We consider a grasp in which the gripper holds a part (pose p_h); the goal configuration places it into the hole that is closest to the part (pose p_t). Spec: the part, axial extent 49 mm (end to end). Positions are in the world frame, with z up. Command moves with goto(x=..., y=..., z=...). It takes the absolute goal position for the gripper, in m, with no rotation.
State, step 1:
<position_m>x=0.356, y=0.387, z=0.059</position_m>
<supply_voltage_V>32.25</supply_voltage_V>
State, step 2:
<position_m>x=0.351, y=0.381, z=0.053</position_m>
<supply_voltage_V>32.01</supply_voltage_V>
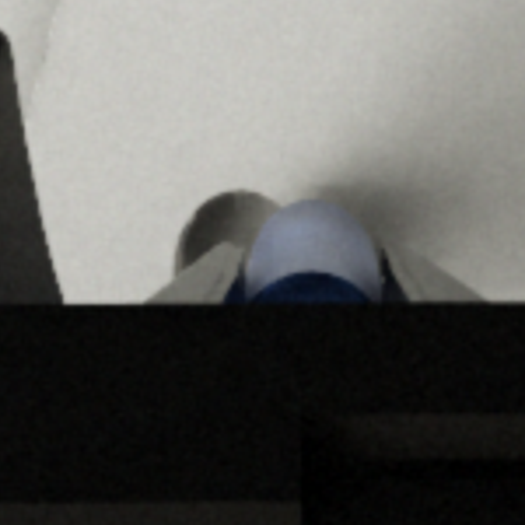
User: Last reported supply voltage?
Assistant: 32.01 V
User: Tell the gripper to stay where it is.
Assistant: goto(x=0.351, y=0.381, z=0.053)
